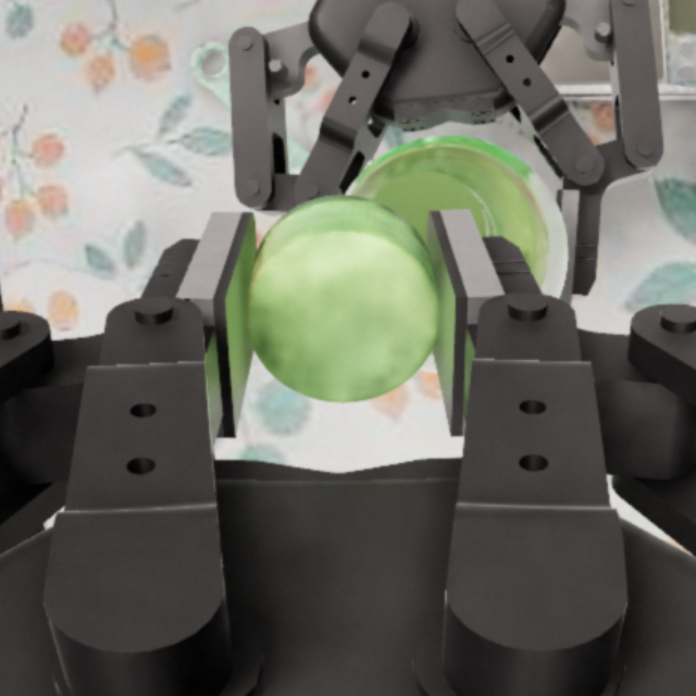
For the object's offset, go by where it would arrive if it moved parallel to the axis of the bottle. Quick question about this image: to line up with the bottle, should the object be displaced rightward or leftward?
It should be displaced rightward.
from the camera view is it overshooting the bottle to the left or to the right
to the left
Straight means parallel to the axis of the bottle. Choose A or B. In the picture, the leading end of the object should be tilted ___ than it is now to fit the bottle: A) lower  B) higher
A
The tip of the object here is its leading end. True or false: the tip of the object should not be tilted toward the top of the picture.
True
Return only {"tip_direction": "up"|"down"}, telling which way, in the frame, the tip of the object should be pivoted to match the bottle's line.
{"tip_direction": "down"}
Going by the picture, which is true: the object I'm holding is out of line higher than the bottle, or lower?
lower
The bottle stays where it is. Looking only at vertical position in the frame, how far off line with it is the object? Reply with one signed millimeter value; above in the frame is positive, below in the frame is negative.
-11 mm
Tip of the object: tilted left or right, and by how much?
Left by 11°
